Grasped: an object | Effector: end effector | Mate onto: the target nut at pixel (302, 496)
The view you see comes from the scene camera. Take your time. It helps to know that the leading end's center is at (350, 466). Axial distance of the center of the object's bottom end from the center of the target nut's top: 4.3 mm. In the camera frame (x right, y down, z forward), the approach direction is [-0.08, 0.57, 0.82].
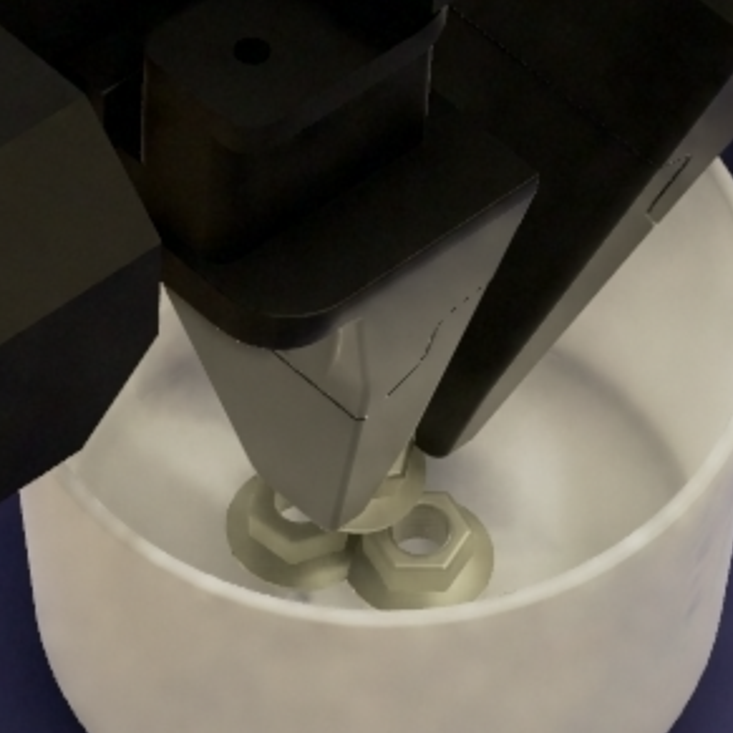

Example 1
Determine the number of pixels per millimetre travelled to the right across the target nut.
10.9
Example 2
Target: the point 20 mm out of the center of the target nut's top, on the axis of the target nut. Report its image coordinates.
(305, 374)
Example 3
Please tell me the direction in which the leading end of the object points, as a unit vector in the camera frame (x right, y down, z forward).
[-0.31, 0.49, 0.82]
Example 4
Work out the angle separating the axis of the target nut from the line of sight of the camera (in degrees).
33
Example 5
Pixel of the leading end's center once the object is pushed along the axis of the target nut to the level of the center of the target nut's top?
(349, 492)
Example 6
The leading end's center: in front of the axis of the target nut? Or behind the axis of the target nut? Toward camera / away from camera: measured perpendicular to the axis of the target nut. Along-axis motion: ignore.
behind
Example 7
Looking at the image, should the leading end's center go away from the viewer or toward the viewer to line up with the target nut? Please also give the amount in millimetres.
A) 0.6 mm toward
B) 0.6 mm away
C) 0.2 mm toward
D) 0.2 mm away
A
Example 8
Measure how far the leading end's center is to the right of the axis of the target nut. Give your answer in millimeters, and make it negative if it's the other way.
4.3
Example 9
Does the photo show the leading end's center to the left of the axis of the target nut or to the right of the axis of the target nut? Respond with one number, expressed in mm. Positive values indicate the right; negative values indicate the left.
4.3
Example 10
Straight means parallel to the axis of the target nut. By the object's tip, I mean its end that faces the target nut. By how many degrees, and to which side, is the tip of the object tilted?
13° to the left
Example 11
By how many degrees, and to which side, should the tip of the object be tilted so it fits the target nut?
13° to the right
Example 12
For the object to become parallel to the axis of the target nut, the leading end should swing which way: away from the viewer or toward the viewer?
toward
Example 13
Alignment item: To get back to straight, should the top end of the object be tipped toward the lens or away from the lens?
The top end should be tipped 5° away from the lens.
